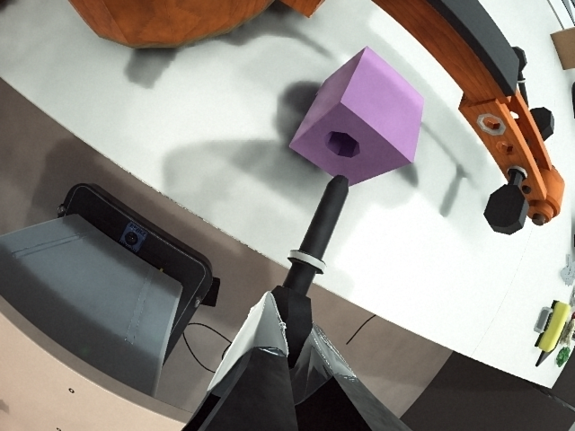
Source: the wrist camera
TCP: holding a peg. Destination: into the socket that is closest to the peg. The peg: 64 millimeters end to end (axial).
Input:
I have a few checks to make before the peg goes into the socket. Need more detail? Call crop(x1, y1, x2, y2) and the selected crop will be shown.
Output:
crop(260, 90, 430, 260)
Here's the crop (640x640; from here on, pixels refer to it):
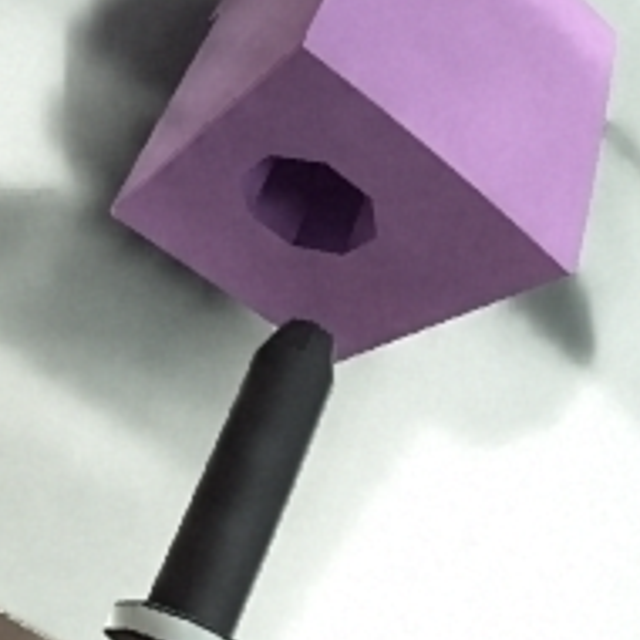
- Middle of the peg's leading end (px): [309, 333]
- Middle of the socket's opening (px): [307, 206]

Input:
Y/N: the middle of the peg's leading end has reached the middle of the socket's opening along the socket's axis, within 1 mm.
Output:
No
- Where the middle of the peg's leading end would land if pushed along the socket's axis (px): [340, 254]
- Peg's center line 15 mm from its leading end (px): [250, 477]
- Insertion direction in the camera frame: [0.41, -0.86, 0.30]
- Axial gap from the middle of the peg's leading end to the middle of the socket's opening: 9 mm

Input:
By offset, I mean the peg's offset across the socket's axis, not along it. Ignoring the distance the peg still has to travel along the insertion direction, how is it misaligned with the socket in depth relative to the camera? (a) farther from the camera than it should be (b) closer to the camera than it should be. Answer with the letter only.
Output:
a
